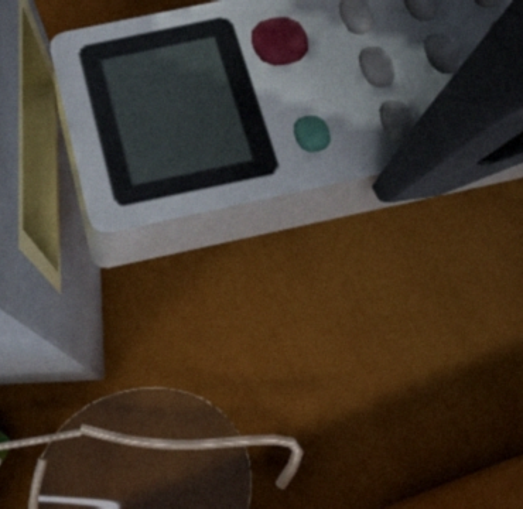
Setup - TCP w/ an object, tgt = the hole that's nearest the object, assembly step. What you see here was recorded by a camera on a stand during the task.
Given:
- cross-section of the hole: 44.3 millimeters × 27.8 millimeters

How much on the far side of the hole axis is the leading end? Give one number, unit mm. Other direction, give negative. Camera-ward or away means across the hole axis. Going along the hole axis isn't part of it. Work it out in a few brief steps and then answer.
Leading end at (71, 158), hole at (41, 146)
Gap along the axis ≈ 6.0 mm
Pushed straight in, it lands at (41, 161)
Its miss has a component of 1.3 px to the near side
Scale that way ≈ 1.05 px/mm
Offset = 1.3 / 1.05 = 1.2 mm
=> -1.2
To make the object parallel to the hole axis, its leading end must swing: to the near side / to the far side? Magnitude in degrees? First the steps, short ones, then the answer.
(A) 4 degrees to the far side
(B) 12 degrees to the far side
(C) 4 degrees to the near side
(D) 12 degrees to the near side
If it were straight, the object would be seen about 81° from end-on
It's seen about 93° from end-on
Its rear end leans 93 - 81 = 12° to the far side, so its leading end points to the near side
=> B
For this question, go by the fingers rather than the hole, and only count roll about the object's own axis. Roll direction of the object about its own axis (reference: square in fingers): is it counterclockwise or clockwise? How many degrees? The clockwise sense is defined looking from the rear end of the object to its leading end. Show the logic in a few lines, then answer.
Across its leading end, its midline runs from (52, 72) to (92, 253)
Square in the fingers, that would run from (53, 80) to (92, 248)
So it's rolled about 8° counterclockwise
=> counterclockwise, 8 degrees
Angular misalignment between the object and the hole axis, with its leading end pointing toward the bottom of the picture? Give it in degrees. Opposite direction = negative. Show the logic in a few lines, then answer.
Leading end at (71, 158)
50 mm back along its center line: (321, 106)
If it were straight, that would be at (343, 129)
The difference has a component of 25.9 px toward the top of the picture
At about 5.4 px/mm, that's 25.9 / 5.4 = 4.8 mm
Its rear end leans asin(4.8 / 50) = 6° that way, so its leading end points toward the bottom of the picture
=> +6
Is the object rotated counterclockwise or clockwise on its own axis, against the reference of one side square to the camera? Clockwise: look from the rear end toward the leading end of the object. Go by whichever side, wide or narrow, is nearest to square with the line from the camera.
clockwise
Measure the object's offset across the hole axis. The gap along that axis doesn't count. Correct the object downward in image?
No
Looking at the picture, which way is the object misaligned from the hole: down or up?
Down
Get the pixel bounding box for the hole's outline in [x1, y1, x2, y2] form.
[22, 6, 58, 272]
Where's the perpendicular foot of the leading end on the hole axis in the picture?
(71, 142)
